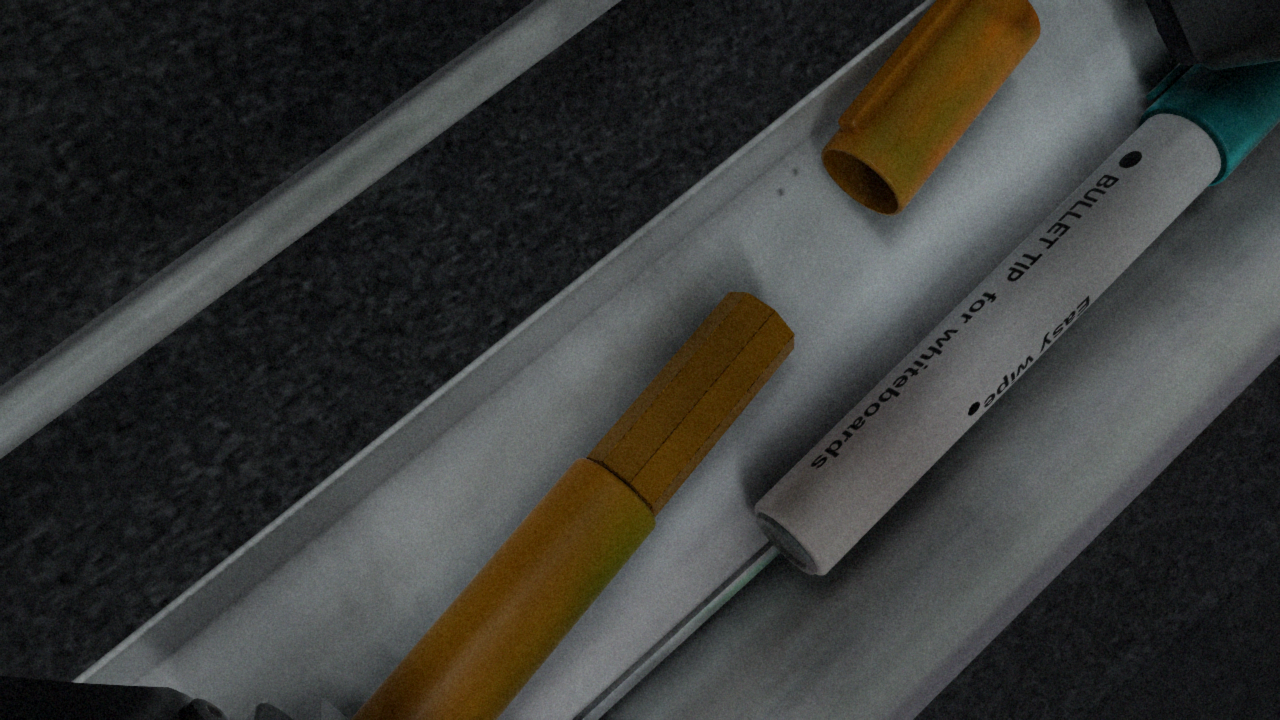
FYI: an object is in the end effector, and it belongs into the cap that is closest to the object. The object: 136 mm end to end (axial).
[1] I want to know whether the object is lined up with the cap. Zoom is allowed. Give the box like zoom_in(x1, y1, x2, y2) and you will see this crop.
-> zoom_in(550, 50, 1050, 550)
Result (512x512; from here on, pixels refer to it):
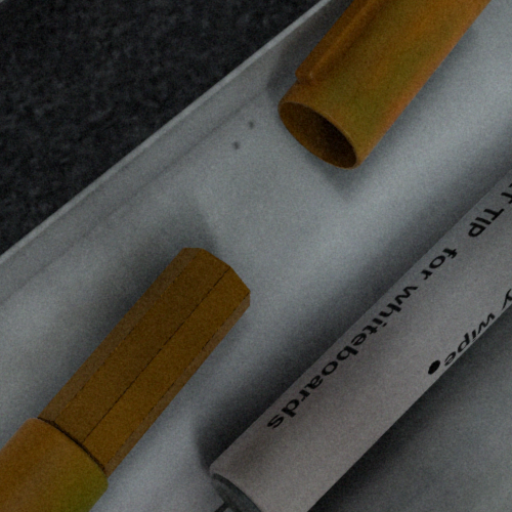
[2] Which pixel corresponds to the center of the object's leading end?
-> (216, 277)
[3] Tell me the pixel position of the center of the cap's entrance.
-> (317, 135)
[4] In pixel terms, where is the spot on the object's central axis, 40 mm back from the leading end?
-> (52, 470)
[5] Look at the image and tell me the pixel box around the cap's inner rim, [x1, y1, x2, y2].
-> [280, 102, 356, 167]
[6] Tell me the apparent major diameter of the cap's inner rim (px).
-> 94 px
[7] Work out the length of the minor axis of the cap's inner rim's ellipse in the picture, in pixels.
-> 35 px
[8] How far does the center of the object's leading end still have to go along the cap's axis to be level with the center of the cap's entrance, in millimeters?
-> 27.1 mm
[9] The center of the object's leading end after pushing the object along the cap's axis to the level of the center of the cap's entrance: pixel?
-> (322, 149)
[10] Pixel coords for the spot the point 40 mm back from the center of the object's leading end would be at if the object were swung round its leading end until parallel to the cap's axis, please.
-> (51, 475)
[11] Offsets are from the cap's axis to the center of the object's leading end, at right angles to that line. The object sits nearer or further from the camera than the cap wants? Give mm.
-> Further, 3.3 mm.
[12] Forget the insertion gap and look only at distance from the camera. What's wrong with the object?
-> Too far from the camera.
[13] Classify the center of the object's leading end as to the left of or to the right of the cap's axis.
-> Right
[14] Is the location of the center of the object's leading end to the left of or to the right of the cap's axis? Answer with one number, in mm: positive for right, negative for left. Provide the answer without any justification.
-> 2.1
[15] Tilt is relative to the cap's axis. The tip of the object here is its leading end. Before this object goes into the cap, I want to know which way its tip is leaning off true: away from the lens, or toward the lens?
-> Away from the lens
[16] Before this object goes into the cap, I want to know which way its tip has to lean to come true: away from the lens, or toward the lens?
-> Toward the lens
